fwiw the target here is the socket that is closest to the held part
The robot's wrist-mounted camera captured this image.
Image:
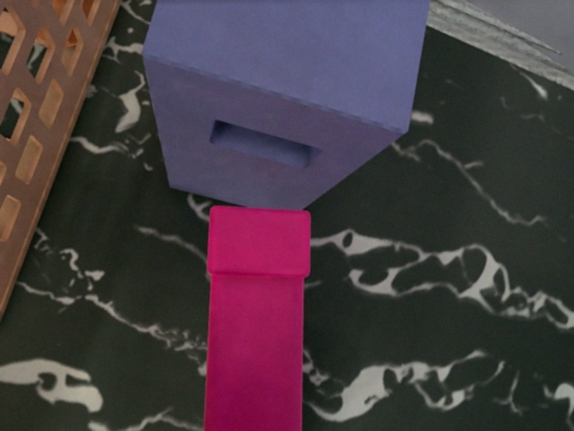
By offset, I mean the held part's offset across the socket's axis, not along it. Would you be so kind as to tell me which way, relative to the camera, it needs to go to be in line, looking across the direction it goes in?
Toward the camera
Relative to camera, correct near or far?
Near
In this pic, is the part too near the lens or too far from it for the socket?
Too far
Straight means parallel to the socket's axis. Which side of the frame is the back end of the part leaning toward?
Right
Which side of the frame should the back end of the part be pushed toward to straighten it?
Left
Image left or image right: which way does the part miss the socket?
Image right
